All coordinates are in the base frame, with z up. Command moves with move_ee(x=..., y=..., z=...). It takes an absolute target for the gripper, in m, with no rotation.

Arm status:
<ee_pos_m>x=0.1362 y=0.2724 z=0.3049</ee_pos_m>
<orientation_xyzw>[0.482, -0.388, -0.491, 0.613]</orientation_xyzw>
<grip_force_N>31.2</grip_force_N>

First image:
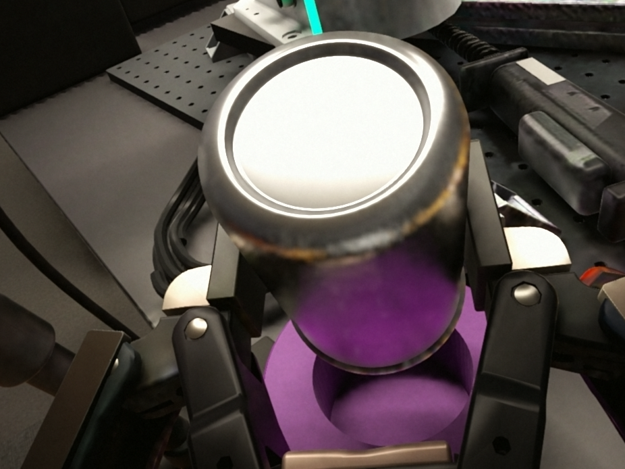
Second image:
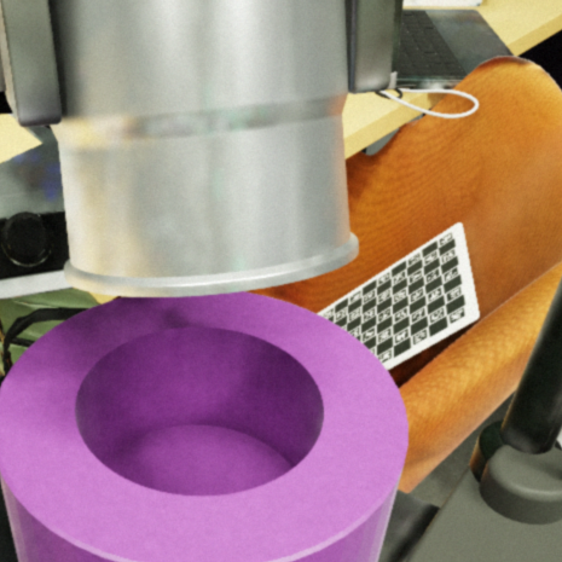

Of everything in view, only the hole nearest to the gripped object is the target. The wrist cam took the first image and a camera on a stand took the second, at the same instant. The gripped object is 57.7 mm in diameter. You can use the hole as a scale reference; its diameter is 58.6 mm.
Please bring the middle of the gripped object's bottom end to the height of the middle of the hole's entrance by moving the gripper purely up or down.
move_ee(x=0.1362, y=0.2724, z=0.2633)
